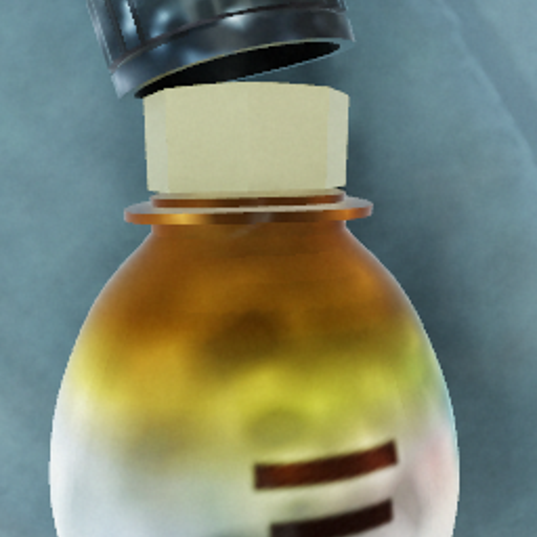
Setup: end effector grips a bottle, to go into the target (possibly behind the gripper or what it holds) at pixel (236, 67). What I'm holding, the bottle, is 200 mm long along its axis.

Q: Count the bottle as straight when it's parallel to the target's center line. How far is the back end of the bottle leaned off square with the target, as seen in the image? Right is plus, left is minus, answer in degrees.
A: -14°
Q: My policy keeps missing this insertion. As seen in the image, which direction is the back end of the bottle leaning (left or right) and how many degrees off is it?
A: Left, 14 degrees
